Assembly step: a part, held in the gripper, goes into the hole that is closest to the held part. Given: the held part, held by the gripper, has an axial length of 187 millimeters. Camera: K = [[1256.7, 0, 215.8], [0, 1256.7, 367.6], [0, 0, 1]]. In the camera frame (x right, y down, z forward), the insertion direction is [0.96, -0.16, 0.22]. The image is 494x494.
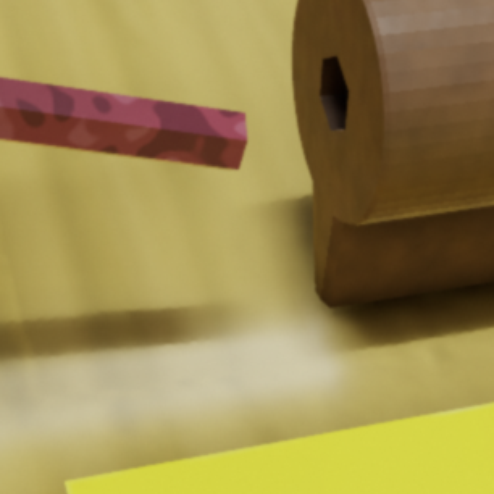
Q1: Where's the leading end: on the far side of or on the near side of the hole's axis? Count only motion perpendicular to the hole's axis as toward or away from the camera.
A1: Near side

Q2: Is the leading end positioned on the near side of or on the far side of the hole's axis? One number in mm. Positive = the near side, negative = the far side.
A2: +5.1

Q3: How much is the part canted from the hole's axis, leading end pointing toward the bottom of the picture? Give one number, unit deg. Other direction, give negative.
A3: +14.1

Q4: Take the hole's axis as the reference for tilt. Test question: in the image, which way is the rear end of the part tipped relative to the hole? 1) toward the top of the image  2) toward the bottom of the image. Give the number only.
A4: 1

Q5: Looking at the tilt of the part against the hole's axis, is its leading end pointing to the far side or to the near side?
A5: Far side

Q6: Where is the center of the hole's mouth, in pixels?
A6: (333,94)

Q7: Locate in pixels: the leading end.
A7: (236,141)

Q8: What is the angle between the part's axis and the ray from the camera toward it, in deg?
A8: 71.3

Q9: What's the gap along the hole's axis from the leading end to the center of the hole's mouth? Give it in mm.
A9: 13.8 mm

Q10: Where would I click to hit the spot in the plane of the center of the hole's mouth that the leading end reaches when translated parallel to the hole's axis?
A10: (352,127)
